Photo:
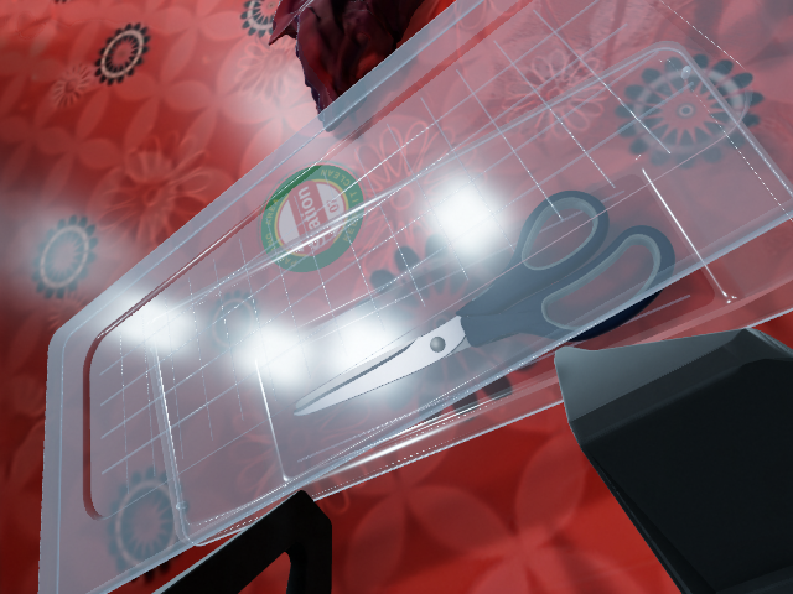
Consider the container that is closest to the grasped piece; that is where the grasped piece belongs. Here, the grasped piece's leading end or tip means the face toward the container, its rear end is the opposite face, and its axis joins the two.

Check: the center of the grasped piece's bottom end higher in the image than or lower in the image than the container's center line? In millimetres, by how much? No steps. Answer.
Lower, 1.6 mm
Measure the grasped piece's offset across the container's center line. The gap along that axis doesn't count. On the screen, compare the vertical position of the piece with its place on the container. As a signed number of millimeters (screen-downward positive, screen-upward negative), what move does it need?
-1.6 mm
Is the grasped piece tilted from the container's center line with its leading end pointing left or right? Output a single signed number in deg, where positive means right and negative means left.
+10
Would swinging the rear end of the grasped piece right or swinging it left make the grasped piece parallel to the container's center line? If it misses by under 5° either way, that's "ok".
Right
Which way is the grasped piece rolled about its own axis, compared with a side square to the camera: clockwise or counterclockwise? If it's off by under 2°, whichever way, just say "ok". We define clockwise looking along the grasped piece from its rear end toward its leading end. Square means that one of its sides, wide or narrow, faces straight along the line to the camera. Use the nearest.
Clockwise
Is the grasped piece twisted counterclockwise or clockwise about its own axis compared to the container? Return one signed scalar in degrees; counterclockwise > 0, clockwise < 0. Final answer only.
+4
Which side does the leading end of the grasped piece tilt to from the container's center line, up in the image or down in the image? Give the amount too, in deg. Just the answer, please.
Down, 6°
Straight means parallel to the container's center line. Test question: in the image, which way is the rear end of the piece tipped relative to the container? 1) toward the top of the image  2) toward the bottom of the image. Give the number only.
1
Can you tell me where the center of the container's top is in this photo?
[413, 304]
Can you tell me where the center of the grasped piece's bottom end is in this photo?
[327, 272]
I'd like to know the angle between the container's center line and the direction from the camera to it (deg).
23°
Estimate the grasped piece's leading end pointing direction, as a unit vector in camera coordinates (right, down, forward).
[0.50, 0.32, 0.81]
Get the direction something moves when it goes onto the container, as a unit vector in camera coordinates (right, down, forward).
[0.35, 0.25, 0.90]
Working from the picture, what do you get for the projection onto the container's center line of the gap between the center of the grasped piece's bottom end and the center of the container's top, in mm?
54.7 mm
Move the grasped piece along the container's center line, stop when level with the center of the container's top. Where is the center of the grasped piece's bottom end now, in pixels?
[387, 309]
